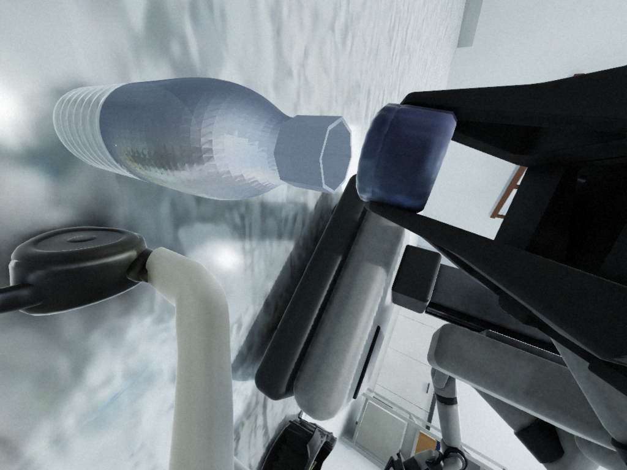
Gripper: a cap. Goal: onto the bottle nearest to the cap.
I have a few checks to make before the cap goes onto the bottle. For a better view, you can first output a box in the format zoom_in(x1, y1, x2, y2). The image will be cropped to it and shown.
zoom_in(300, 70, 490, 260)
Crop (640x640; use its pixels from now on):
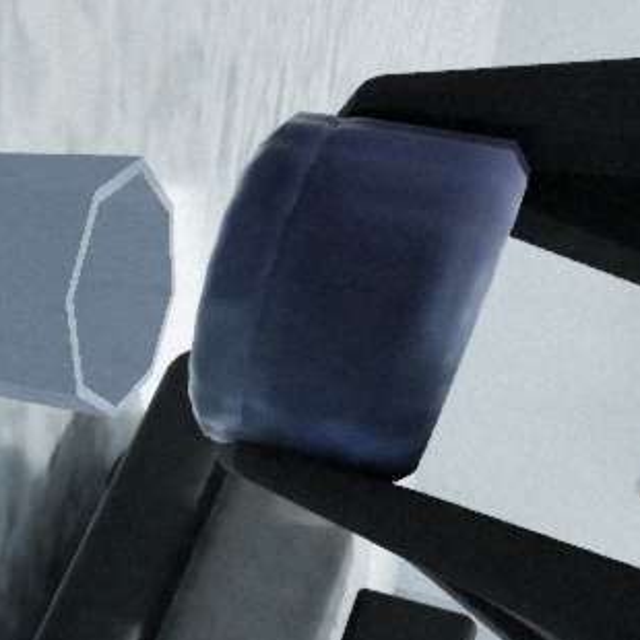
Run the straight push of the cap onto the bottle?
Not yet. Swing the cap's back end 6 deg up in the image and 4 deg closer to the camera, pivoting on its leading end. Shift the cap 2.4 mm down in the image and 2.3 mm closer to the camera. Then guide it straight on.
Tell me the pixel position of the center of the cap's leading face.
(239, 285)
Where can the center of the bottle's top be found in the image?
(127, 295)
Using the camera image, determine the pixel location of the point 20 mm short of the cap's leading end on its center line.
(426, 324)
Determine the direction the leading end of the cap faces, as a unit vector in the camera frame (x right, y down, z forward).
[-0.88, -0.33, 0.35]
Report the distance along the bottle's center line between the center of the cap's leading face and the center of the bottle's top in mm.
12.5 mm
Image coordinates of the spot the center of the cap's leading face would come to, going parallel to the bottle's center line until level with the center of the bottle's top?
(138, 275)
